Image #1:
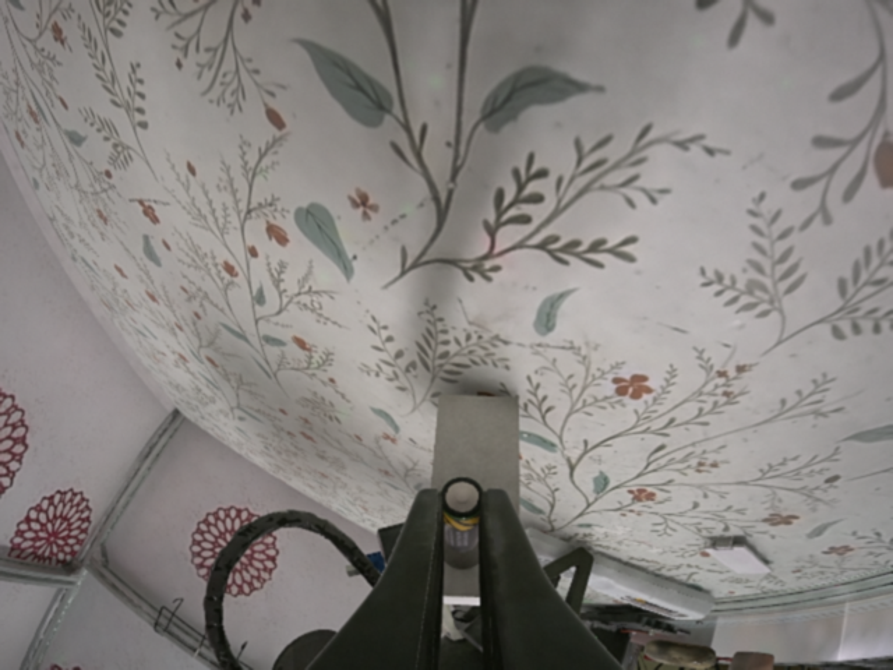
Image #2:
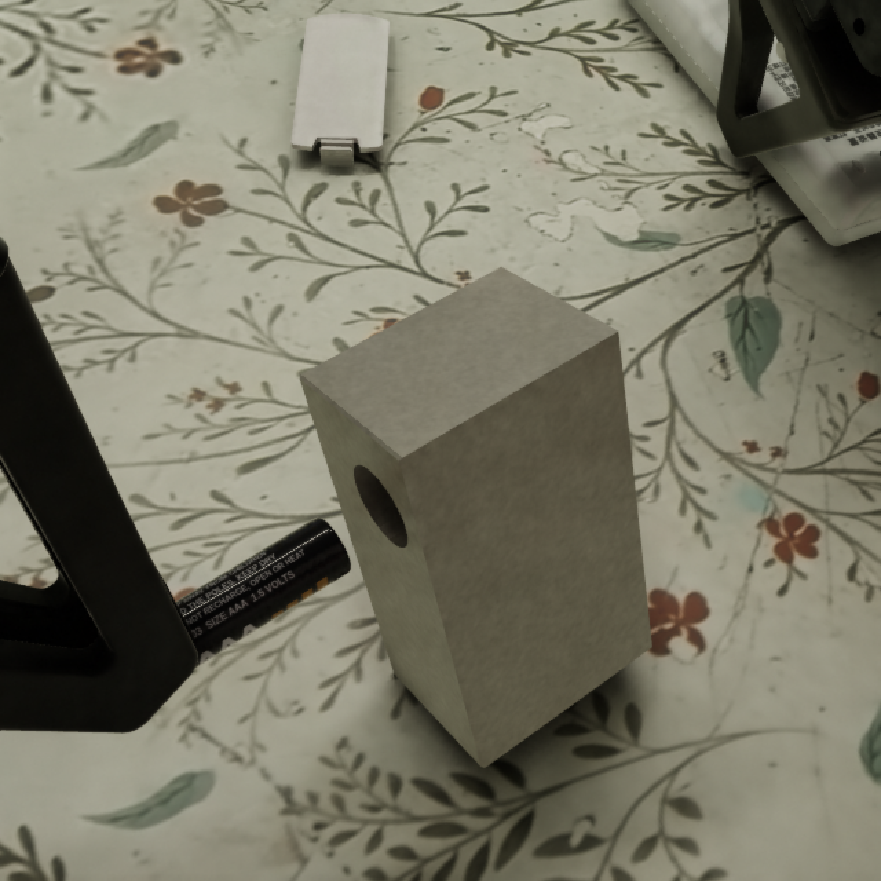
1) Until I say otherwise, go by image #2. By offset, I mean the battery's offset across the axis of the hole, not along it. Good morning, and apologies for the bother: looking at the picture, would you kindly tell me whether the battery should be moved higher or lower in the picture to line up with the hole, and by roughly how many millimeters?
Higher, by 1.3 mm
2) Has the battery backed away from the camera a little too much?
Yes
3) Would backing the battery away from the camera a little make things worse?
Yes
